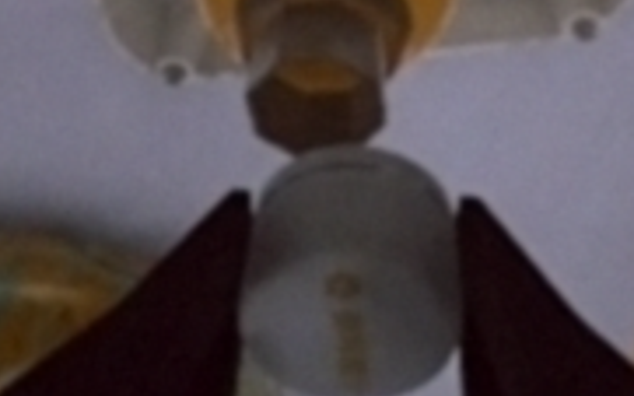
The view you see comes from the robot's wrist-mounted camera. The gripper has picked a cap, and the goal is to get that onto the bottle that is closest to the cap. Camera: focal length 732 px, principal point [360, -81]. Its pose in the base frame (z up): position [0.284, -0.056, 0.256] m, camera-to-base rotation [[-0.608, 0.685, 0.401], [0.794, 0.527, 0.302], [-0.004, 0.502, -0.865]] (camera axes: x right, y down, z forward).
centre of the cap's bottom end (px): [354, 221]
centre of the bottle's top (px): [316, 110]
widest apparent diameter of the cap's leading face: 200 px
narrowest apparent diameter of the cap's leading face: 147 px
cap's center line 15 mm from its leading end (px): [350, 308]
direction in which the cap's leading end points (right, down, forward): [0.02, -0.42, 0.91]
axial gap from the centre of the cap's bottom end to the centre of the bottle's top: 19.7 mm
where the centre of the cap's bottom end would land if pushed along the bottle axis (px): [355, 127]

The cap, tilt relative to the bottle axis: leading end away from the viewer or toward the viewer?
away

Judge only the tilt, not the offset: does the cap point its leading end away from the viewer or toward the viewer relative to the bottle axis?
away

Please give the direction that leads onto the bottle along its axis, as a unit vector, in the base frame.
[0.00, 0.00, -1.00]

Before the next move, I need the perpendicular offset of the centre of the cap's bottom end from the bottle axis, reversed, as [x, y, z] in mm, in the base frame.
[1.0, -7.9, 0.0]

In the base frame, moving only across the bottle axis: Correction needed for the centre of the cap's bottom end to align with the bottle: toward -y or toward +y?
-y

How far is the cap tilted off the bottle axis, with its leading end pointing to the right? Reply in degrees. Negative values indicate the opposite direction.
1

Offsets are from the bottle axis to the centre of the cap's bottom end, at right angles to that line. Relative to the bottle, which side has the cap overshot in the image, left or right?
Right

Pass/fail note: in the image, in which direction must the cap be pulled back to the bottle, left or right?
Left

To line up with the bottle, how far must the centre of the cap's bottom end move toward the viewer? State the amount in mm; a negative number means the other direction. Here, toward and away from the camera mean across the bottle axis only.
3.6
